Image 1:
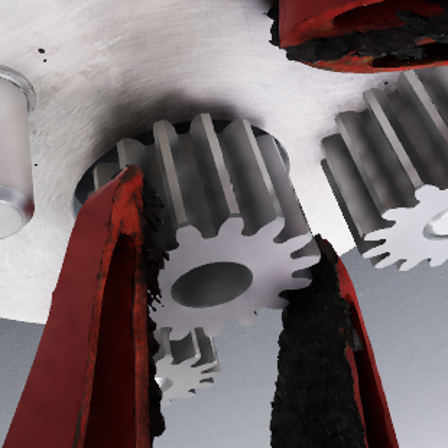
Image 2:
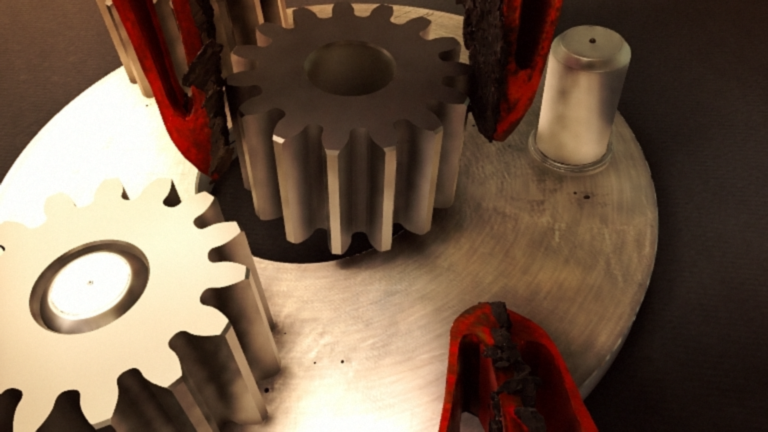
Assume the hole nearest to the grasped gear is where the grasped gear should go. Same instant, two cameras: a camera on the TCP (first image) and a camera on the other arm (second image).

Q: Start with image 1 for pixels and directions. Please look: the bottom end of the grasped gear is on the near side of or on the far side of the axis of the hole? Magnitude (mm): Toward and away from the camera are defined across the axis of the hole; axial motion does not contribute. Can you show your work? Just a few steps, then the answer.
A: Image 1: leading end at [186, 184], hole at [183, 193]
Image 2: leading end at [351, 171], hole at [316, 168]
Let g be the gap along the axis, d the offset away from image 1's camera, and s the offset to the right in image 1
s ≈ 1.3 mm
In image 1 it looks -1.8 mm out along the axis: 0.84 g + 0.55 d = -1.8
In image 2 it looks 6.8 mm across the axis (right is positive): -0.76 d - 0.65 s = 6.8
Solving: g = 4.4 mm, d = -10.1 mm
Answer: 10.1 mm to the near side
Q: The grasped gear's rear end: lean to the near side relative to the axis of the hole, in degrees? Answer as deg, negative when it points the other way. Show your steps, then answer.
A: If it were straight, the grasped gear would be seen about 56° from end-on
It's seen about 51° from end-on
Its rear end leans 56 - 51 = 5° to the near side, so its leading end points to the far side
Answer: +5
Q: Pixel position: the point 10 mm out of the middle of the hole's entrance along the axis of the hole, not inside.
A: [192, 230]
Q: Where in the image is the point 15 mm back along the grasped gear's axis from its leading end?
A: [201, 241]
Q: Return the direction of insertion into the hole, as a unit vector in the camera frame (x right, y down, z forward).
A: [-0.21, -0.75, 0.62]
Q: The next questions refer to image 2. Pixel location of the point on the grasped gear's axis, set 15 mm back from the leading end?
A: [351, 113]
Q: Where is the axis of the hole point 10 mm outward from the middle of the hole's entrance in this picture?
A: [310, 132]
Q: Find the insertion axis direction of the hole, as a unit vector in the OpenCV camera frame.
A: [0.05, 0.68, 0.73]
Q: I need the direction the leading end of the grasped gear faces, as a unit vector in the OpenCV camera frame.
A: [-0.03, 0.65, 0.76]
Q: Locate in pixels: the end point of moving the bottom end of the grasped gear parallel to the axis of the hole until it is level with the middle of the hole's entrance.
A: [353, 187]
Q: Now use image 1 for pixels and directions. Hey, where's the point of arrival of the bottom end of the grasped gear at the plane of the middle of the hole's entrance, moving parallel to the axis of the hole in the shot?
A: [182, 168]
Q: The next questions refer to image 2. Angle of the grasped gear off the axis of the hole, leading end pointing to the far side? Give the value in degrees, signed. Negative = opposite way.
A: +3
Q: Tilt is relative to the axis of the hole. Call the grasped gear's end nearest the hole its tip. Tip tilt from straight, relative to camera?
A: 3° away from the camera.
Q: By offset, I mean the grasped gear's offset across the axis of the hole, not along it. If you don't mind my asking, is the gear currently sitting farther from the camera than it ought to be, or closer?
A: closer
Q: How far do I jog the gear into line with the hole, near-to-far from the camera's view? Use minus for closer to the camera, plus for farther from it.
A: +7.3 mm
